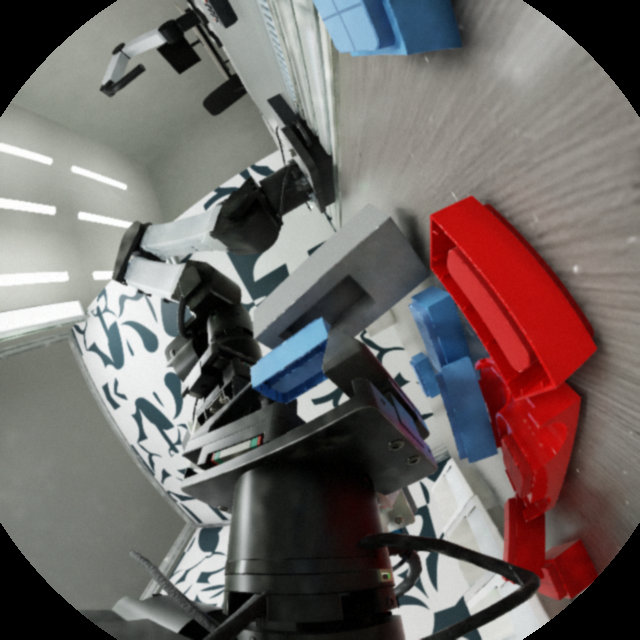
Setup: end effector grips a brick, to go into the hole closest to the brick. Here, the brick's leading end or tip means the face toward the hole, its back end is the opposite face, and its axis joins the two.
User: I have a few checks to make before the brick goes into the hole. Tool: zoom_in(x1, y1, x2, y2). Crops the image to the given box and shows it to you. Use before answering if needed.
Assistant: zoom_in(190, 220, 410, 440)
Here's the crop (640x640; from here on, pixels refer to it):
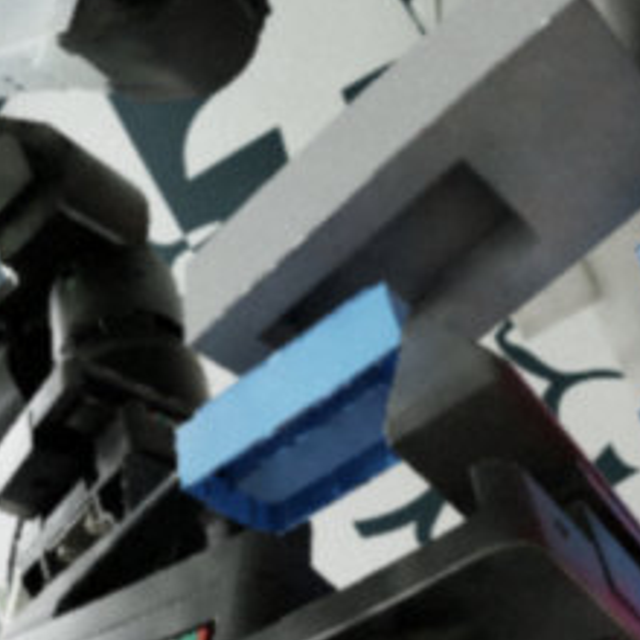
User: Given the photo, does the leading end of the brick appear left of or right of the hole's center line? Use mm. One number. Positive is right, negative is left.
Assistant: -26
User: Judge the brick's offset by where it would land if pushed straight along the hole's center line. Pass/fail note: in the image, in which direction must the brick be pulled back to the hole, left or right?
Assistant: Right
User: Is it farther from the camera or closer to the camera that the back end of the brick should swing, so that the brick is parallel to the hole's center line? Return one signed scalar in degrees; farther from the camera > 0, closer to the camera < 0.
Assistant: -1
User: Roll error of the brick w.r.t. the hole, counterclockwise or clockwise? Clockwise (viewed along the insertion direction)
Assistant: Clockwise
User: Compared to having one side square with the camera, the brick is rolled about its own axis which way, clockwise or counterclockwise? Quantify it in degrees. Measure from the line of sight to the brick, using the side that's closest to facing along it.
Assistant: 31 deg counterclockwise
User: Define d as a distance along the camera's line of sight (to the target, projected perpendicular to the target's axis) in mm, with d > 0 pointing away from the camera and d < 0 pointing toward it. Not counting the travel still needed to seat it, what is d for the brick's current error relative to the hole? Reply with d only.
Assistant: 14
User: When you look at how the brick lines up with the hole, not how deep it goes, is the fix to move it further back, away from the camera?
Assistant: No
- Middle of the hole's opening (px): [400, 288]
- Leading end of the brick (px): [311, 378]
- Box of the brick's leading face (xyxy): [189, 279, 437, 458]
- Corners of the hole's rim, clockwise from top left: [255, 338], [461, 156], [543, 239], [350, 396]
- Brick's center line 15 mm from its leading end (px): [321, 423]
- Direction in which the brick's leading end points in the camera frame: [-0.21, -0.61, 0.76]
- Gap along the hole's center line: 7 mm
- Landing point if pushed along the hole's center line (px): [308, 359]
